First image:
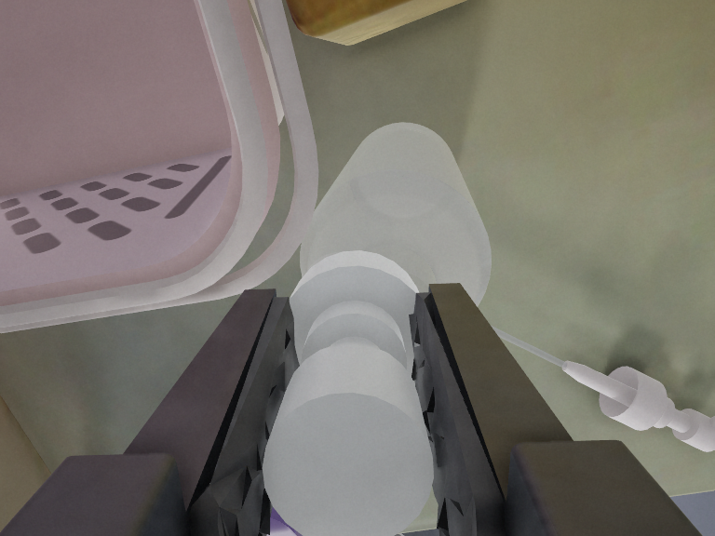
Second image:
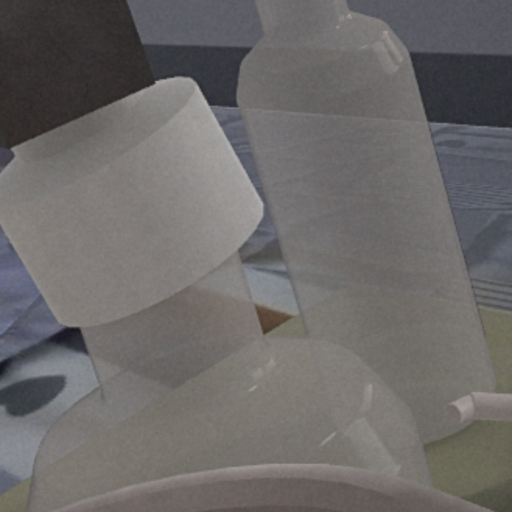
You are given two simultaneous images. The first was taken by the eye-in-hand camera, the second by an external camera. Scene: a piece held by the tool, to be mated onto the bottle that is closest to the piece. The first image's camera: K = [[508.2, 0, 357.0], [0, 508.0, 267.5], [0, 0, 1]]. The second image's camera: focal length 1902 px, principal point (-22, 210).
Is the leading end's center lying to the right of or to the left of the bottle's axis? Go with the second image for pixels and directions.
Right

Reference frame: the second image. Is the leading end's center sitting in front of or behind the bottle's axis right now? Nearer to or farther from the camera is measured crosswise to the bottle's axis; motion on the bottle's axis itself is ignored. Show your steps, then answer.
The second image: leading end at (159, 263), bottle at (184, 372)
The first image: leading end at (356, 315), bottle at (391, 286)
Let g be the gap along the axis, d the offset away from the second image's camera, and s the offset to the right in the second image
s ≈ 1.0 mm
In the second image it looks 11.7 mm out along the axis: 0.92 g + 0.4 d = 11.7
In the first image it looks -6.0 mm across the axis (right is positive): 0.98 d - 0.19 s = -6.0
Solving: g = 15.3 mm, d = -5.9 mm
Answer: In front

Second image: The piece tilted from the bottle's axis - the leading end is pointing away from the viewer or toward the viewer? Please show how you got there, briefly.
Leading end at (159, 263)
10 mm back along its center line: (117, 182)
If it were straight, that would be at (132, 177)
The difference has a component of 1.1 px away from the viewer
At about 2.88 px/mm, that's 1.1 / 2.88 = 0.4 mm
Its tail end leans asin(0.4 / 10) = 2° that way, so its leading end points toward the viewer
Answer: Toward

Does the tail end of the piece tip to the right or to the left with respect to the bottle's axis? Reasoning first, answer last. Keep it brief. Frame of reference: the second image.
Leading end at (159, 263)
10 mm back along its center line: (117, 182)
If it were straight, that would be at (132, 177)
The difference has a component of 15.8 px to the left
At about 9.6 px/mm, that's 15.8 / 9.6 = 1.6 mm
Its tail end leans asin(1.6 / 10) = 9° that way, so its leading end points to the right
Answer: Left
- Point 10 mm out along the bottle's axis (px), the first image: (389, 306)
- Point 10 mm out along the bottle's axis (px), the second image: (158, 292)
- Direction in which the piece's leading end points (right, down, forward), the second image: [0.47, 0.85, 0.24]
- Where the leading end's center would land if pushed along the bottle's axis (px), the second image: (200, 390)
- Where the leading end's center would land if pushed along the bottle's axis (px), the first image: (363, 283)
